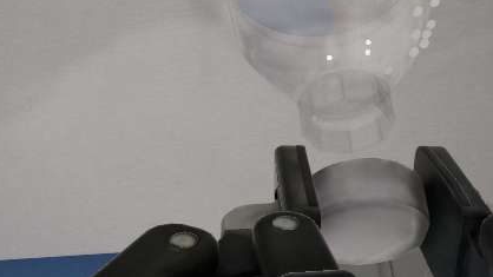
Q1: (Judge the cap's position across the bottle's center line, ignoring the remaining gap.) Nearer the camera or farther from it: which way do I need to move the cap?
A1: Farther from it.
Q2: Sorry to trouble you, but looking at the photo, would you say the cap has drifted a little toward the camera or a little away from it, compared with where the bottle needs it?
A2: toward
